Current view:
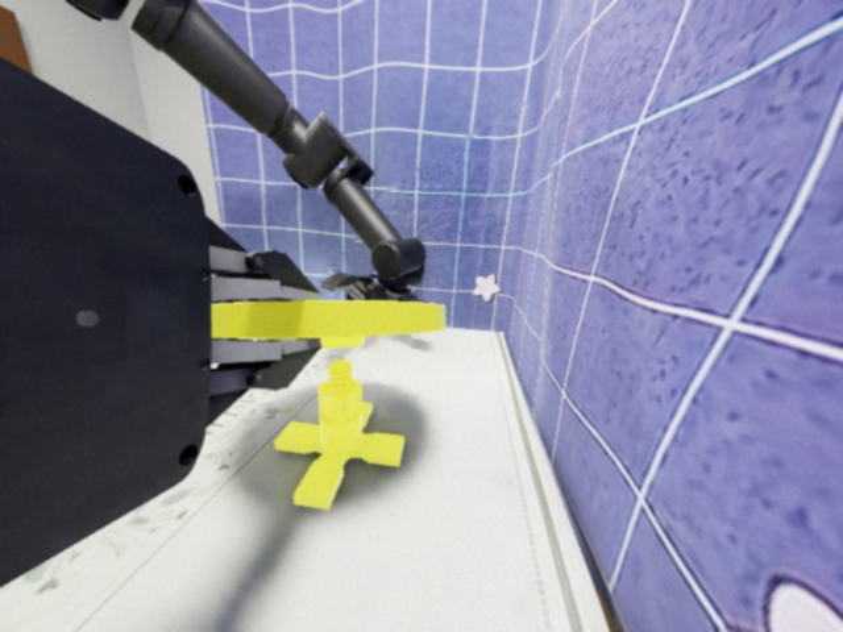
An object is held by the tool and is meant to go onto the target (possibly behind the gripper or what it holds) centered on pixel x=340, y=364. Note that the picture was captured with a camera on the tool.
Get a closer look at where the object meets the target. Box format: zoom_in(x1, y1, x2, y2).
zoom_in(250, 280, 390, 420)
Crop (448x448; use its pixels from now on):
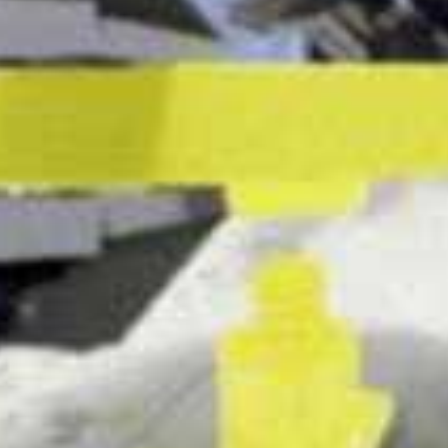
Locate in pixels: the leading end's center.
[292, 208]
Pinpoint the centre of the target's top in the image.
[288, 271]
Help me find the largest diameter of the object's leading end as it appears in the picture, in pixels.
150 px
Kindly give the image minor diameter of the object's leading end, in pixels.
12 px
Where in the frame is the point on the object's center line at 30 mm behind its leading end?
[291, 104]
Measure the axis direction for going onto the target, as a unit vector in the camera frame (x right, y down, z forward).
[-0.07, 0.95, 0.29]
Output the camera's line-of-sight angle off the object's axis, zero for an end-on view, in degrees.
85.2 degrees
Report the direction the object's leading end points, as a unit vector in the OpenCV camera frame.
[0.02, 1.00, -0.02]
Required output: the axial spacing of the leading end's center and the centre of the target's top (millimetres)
20 mm
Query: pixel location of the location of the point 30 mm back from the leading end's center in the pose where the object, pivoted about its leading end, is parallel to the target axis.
[290, 109]
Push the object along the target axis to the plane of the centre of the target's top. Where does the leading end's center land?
[294, 270]
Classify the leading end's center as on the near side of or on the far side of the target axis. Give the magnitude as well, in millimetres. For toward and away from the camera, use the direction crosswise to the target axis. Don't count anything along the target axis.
Unclear from this view: probably between 2 mm to the near side and 9 mm to the far side. I'd look again from closer, or from another side.
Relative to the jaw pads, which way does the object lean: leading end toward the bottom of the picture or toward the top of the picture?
Down
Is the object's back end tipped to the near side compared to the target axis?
No
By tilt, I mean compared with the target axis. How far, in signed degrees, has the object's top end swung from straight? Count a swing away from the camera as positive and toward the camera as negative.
+19.0°
